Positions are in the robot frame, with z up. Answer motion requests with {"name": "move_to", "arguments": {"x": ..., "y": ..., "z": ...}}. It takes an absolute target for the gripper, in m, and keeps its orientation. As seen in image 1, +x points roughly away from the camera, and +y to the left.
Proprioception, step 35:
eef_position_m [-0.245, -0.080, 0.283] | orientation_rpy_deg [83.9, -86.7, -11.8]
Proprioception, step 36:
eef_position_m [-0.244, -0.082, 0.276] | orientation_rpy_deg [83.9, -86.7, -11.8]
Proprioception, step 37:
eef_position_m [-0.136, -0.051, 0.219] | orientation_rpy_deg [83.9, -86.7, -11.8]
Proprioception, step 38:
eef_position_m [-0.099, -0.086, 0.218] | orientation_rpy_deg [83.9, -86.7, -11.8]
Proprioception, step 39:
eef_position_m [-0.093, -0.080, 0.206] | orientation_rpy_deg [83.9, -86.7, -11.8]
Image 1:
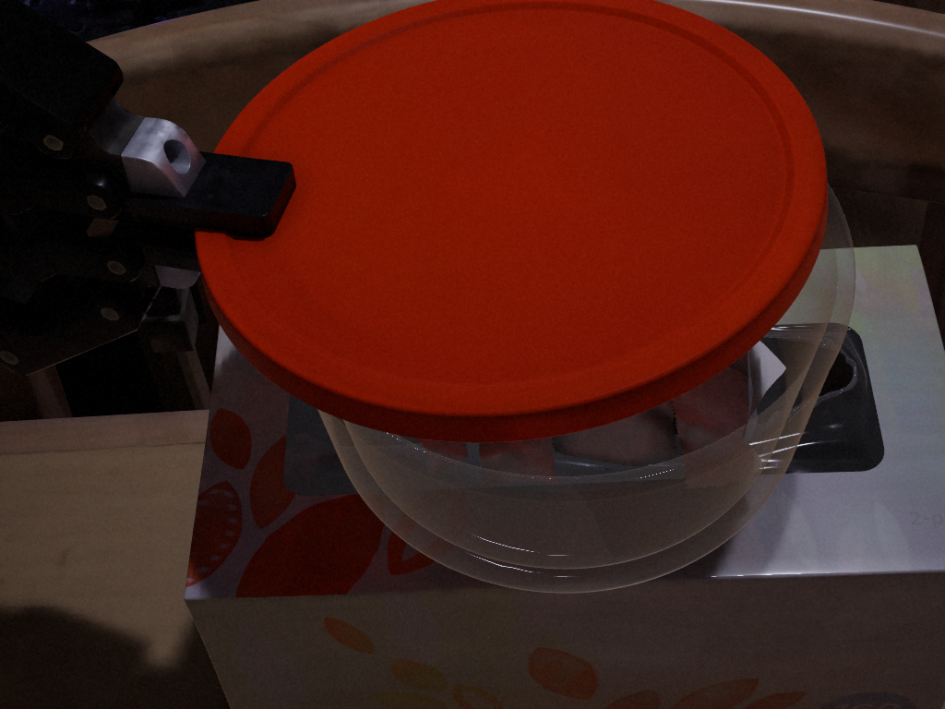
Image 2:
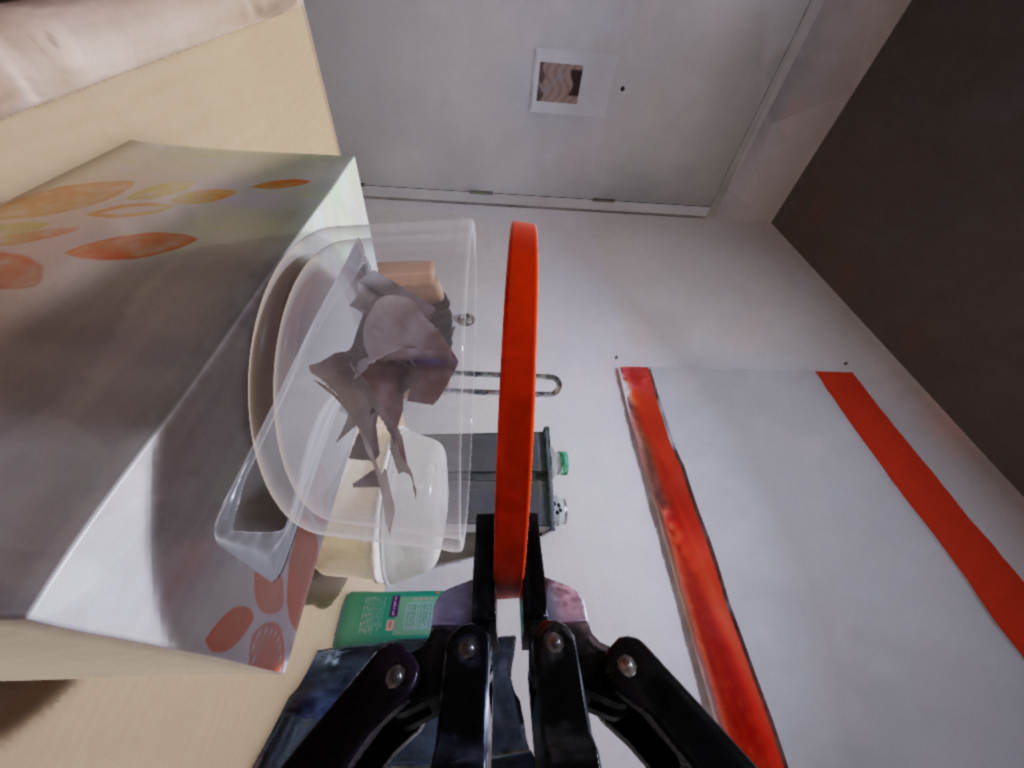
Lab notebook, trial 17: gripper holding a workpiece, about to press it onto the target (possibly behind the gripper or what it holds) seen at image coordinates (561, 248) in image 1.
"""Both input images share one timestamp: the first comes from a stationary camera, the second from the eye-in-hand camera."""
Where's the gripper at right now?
[-0.093, -0.080, 0.206]

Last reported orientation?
[83.9, -86.7, -11.8]

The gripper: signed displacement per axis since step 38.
[0.006, 0.006, -0.012]

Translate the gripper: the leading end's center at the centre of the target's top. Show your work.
Now at [-0.093, -0.080, 0.206]
Move by [-0.003, -0.013, -0.017]
x: -0.093 - 0.003 = -0.096
y: -0.080 - 0.013 = -0.093
z: 0.206 - 0.017 = 0.189
=> {"name": "move_to", "arguments": {"x": -0.096, "y": -0.093, "z": 0.189}}
